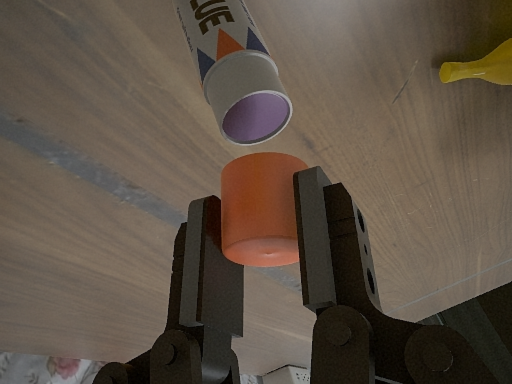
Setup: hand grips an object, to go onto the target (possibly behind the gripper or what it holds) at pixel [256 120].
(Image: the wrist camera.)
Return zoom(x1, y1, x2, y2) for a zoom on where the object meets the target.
zoom(150, 20, 400, 270)
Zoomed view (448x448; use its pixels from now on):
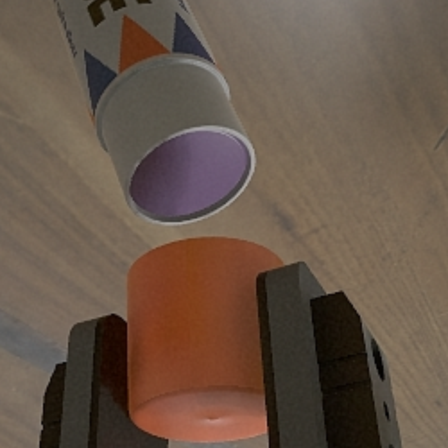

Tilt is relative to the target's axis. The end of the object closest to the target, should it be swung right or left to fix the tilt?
It should be swung left.

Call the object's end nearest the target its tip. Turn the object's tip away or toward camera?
away

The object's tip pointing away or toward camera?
toward

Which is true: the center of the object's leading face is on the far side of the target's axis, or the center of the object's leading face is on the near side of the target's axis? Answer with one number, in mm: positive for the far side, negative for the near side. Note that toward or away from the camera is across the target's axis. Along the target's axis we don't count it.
2

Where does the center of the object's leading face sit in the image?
x=206, y=279

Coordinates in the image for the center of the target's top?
x=191, y=179

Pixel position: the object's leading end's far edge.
x=222, y=313

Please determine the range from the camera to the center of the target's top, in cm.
14.4 cm

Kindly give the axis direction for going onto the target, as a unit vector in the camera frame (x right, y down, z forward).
[-0.30, -0.80, 0.53]

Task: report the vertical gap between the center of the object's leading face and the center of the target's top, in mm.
20 mm

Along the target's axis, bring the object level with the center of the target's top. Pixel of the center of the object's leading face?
x=173, y=195

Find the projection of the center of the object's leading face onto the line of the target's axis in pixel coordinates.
x=226, y=263

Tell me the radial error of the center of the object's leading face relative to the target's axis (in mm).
5 mm

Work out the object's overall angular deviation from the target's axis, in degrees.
17°
